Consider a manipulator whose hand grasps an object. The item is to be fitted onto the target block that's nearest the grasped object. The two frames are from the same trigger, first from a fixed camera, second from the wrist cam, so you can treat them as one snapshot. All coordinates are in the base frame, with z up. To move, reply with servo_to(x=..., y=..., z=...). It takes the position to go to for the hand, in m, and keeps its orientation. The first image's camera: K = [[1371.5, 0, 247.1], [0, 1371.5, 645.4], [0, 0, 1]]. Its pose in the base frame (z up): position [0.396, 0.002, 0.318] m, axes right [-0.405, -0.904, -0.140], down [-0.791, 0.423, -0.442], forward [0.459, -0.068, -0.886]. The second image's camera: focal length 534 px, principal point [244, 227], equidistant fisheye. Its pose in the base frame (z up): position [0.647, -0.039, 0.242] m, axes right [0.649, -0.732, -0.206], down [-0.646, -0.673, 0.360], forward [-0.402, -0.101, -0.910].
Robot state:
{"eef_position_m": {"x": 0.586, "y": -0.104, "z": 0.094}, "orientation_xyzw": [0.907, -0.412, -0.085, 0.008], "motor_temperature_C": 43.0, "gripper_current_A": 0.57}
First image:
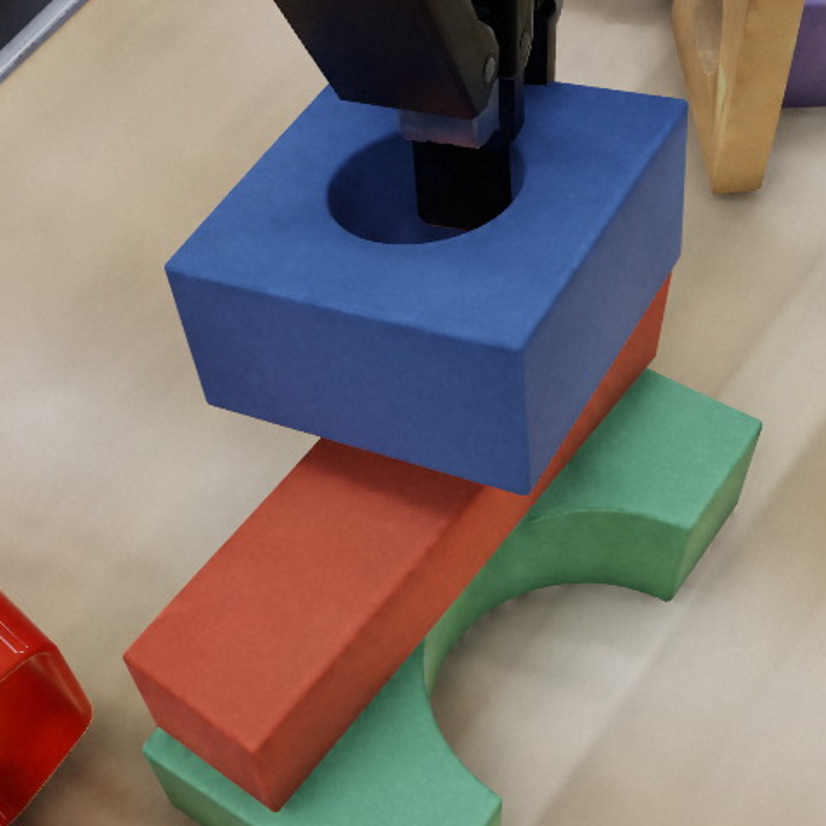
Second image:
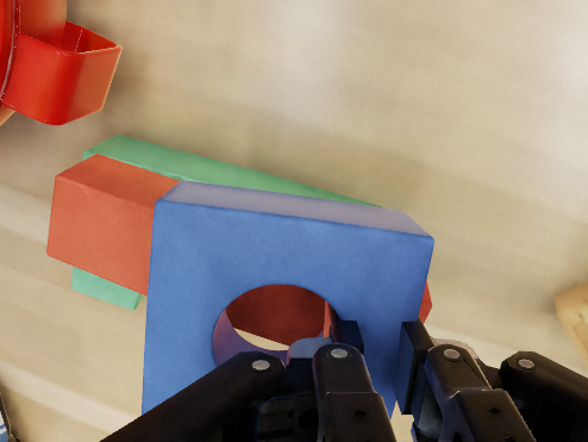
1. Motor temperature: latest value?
43.0 C
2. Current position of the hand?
{"x": 0.586, "y": -0.104, "z": 0.094}
